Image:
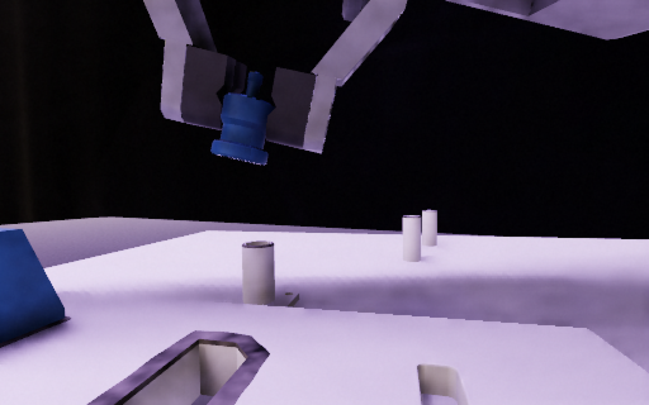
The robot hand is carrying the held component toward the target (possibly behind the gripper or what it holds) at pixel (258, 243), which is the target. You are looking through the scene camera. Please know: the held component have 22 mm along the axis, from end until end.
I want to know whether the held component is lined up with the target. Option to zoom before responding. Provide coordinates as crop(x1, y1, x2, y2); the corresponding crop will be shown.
crop(80, 0, 390, 310)
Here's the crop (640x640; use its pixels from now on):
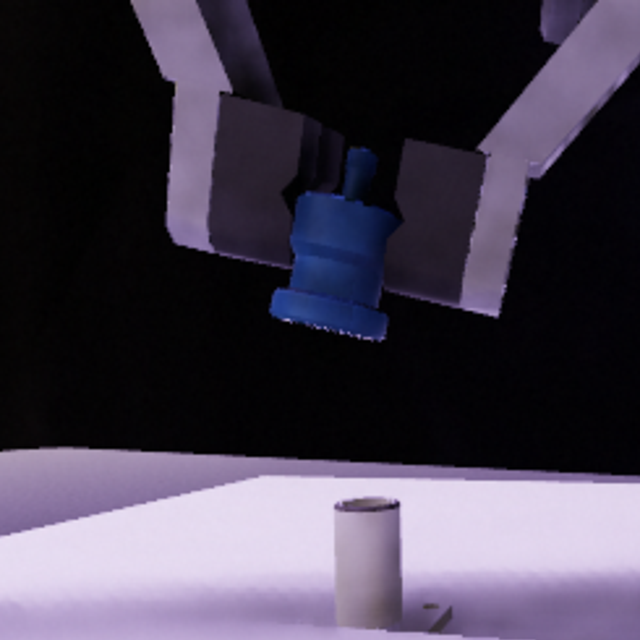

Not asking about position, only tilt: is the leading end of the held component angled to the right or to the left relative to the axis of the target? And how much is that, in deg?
left, 13°

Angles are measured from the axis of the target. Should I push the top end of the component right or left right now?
Left

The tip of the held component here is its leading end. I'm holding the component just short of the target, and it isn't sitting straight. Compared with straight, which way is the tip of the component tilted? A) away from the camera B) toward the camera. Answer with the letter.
A

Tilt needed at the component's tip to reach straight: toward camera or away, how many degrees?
Toward, 3°

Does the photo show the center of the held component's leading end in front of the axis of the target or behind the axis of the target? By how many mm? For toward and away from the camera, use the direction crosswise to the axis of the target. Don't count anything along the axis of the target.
in front, 0.7 mm

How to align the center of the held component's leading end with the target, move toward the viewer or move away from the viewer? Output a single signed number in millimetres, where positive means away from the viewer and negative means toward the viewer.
+0.7
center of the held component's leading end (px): [327, 329]
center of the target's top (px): [367, 501]
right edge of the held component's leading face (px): [383, 342]
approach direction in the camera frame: [0.01, 1.00, 0.04]
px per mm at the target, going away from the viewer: 1.3
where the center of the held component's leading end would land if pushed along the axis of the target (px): [331, 504]
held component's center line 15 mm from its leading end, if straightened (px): [325, 205]
